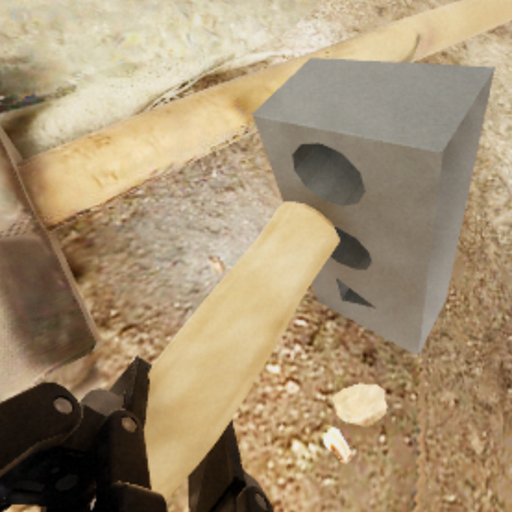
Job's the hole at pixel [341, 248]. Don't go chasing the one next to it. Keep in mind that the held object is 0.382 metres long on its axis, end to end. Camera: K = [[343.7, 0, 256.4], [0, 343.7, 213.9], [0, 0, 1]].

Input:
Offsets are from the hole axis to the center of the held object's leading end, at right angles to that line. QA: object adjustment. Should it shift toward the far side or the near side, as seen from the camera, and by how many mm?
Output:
Far side, 23.3 mm
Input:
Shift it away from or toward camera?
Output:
Away
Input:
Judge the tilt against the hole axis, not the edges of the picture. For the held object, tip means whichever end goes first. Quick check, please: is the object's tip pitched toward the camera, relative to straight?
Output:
Yes
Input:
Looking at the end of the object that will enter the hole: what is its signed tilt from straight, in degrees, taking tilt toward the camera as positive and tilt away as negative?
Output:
4°
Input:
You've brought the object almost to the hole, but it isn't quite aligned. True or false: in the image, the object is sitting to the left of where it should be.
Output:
True
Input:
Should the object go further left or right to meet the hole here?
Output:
right
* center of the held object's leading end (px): (311, 221)
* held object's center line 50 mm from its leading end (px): (248, 311)
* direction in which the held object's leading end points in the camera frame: [0.58, -0.75, 0.32]
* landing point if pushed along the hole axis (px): (321, 207)
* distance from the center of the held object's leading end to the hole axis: 3.04 cm
